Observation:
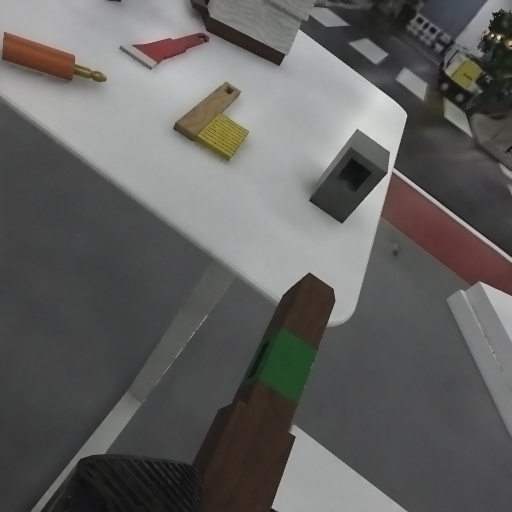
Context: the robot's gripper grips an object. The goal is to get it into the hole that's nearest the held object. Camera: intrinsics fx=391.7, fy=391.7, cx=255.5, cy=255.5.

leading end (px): [312, 287]
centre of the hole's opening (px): [353, 175]
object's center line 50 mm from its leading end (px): [267, 394]
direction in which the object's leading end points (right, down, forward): [0.40, -0.69, 0.61]
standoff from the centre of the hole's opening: 128 mm
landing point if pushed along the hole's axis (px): [349, 173]

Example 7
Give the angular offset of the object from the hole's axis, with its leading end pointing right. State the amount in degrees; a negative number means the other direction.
4.2

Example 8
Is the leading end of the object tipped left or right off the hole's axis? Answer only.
right

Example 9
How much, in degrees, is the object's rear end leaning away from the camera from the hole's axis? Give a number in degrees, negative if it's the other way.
13.9

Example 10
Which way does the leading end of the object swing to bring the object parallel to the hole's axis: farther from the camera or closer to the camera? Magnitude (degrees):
farther, 13.9°

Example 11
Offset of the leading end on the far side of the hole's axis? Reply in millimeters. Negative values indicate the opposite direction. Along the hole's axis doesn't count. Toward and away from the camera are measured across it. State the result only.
-1
